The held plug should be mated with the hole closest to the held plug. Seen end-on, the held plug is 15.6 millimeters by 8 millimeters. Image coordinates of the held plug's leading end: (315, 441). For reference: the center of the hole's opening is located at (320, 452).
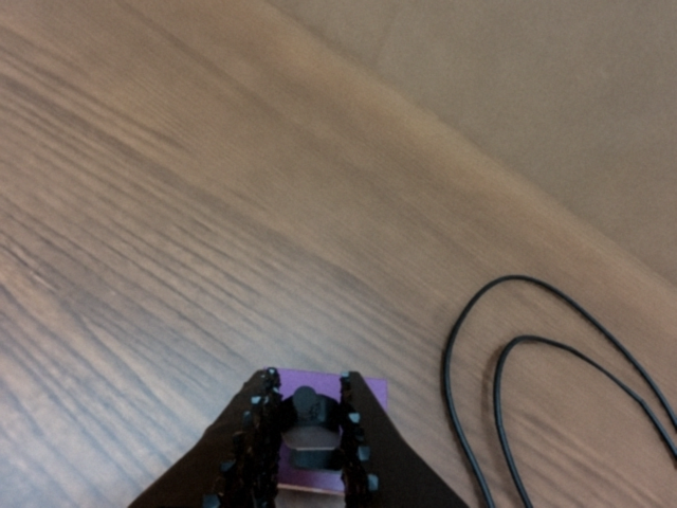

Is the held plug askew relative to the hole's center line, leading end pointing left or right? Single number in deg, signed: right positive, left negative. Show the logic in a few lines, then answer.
Leading end at (315, 441)
30 mm back along its center line: (308, 414)
If it were straight, that would be at (310, 422)
The difference has a component of 2.4 px left
At about 4.01 px/mm, that's 2.4 / 4.01 = 0.6 mm
Its back end leans asin(0.6 / 30) = 1° that way, so its leading end points right
Answer: 1
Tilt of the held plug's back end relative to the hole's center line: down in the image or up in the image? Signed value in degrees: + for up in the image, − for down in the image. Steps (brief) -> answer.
Leading end at (315, 441)
30 mm back along its center line: (308, 414)
If it were straight, that would be at (310, 422)
The difference has a component of 7.8 px up in the image
At about 4.39 px/mm, that's 7.8 / 4.39 = 1.8 mm
Its back end leans asin(1.8 / 30) = 3° that way, so its leading end points down in the image
Answer: 3
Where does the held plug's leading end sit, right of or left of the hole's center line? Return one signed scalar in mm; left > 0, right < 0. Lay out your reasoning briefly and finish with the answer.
Leading end at (315, 441), hole at (320, 452)
Gap along the axis ≈ 12.0 mm
Pushed straight in, it lands at (317, 447)
Its miss has a component of 3.0 px left
Scale that way ≈ 2.89 px/mm
Offset = 3.0 / 2.89 = 1.0 mm
Answer: 1.0
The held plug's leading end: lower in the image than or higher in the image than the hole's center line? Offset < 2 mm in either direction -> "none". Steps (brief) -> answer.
Leading end at (315, 441), hole at (320, 452)
Gap along the axis ≈ 12.0 mm
Pushed straight in, it lands at (317, 447)
Its miss has a component of 4.7 px up in the image
Scale that way ≈ 3.32 px/mm
Offset = 4.7 / 3.32 = 1.4 mm
Answer: none
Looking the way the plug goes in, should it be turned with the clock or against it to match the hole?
With it
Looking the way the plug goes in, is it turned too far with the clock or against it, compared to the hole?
Against it
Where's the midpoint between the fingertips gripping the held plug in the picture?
(309, 389)
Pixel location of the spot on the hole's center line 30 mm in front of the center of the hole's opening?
(316, 437)
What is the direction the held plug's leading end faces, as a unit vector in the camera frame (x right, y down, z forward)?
[0.01, 0.65, 0.76]
